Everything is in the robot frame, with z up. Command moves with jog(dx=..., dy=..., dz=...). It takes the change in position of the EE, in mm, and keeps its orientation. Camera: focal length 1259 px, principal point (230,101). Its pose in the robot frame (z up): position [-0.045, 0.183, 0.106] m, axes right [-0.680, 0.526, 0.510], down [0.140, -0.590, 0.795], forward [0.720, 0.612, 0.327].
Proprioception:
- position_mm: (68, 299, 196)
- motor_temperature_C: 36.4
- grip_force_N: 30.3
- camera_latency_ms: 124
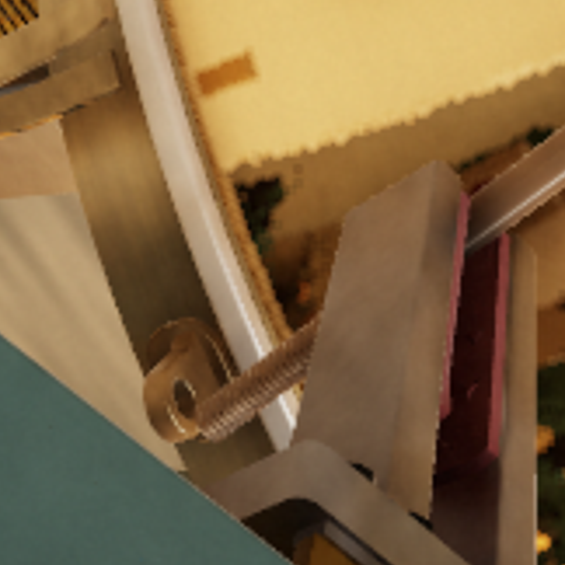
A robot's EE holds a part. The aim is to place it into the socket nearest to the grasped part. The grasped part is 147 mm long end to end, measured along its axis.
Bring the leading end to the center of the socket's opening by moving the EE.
jog(dx=10, dy=6, dz=1)
